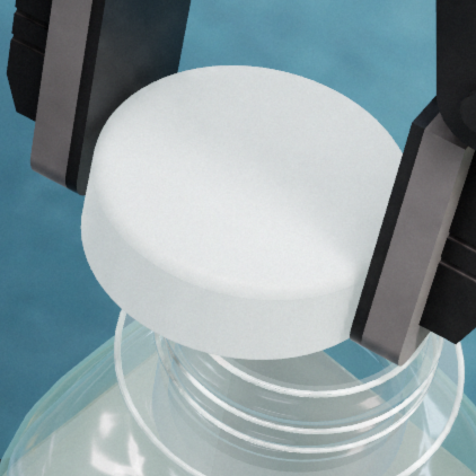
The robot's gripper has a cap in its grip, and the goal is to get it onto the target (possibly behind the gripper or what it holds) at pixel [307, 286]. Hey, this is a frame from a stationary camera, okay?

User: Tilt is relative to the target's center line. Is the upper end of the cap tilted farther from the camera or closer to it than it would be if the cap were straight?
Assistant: farther
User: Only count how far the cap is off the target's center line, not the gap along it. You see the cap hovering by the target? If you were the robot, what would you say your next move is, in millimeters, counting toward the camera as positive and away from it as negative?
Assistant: +4 mm
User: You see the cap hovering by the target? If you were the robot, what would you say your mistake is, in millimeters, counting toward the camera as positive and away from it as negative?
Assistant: -4 mm
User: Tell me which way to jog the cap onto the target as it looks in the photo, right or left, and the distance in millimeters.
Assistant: Right, 9 millimeters
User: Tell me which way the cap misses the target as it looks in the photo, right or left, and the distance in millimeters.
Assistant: Left, 9 millimeters
